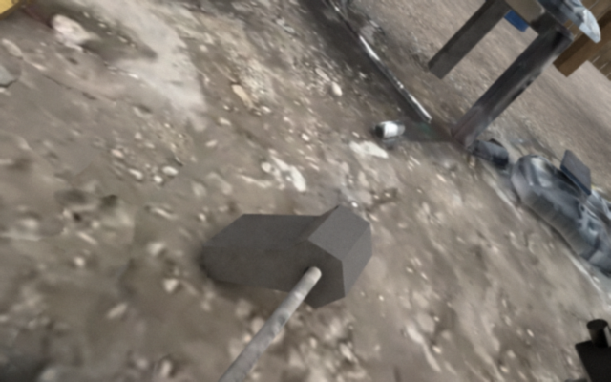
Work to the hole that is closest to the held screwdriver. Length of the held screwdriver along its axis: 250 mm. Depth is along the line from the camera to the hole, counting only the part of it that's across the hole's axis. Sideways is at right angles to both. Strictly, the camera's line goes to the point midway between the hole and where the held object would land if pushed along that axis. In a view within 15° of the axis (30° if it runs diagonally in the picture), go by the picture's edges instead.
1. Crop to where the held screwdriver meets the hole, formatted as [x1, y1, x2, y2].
[260, 230, 360, 330]
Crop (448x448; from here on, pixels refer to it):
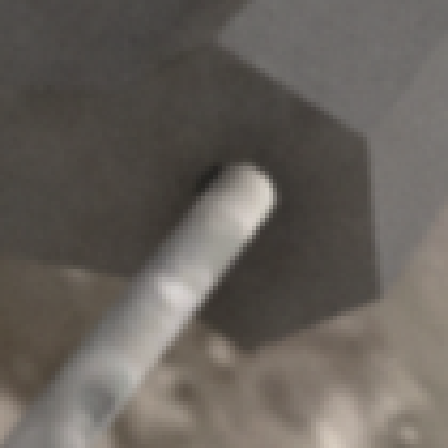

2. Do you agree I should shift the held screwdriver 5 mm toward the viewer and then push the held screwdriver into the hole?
Not yet. That move goes the wrong way. Move the held screwdriver 5 mm away from the viewer. Then push it straight in.

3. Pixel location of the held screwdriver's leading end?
(245, 191)

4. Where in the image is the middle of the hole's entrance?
(231, 201)

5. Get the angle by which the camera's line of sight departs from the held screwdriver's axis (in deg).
36.7°

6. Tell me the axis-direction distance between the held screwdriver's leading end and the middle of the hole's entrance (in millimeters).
3 mm

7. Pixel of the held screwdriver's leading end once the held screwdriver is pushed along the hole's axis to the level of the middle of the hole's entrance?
(254, 180)

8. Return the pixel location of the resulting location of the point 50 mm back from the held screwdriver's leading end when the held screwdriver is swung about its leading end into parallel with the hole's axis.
(81, 395)
